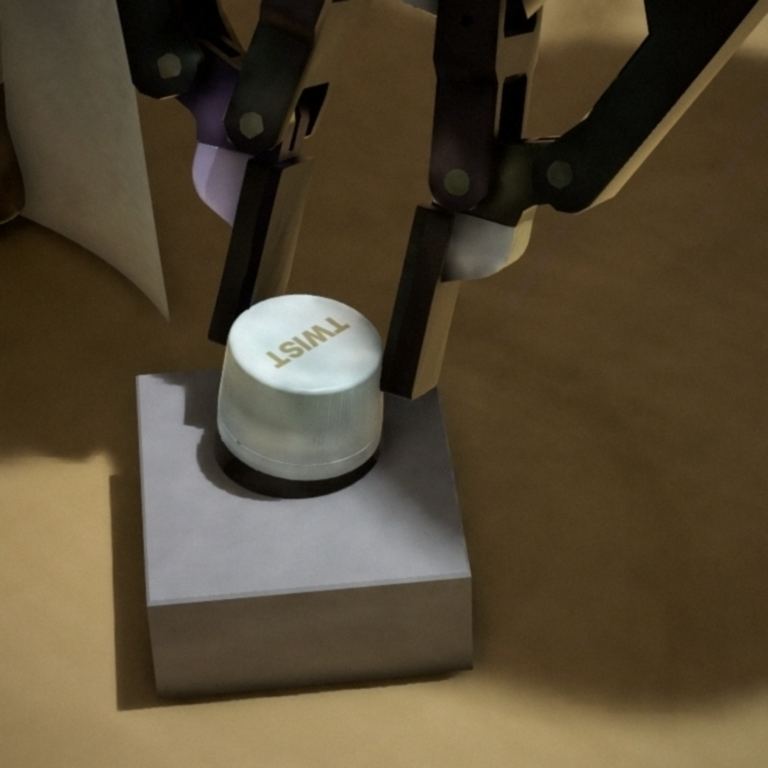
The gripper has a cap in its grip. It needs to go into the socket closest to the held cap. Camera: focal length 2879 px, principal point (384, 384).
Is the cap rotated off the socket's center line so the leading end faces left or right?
left
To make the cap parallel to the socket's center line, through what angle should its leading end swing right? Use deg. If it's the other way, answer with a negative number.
7
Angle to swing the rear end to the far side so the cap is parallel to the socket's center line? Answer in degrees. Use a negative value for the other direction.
1
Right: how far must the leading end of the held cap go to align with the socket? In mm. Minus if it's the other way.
-0.5
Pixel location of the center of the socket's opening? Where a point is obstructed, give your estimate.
(298, 442)
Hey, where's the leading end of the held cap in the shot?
(299, 424)
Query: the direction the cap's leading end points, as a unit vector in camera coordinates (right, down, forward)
[-0.09, 0.74, 0.66]
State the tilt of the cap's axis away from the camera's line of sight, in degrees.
47°
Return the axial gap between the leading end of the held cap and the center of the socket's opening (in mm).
4.0 mm
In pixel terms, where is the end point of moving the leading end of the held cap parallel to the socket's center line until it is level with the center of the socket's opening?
(300, 439)
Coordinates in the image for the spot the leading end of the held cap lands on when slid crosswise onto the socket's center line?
(297, 426)
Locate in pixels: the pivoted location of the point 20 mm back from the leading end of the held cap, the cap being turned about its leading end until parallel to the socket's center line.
(294, 346)
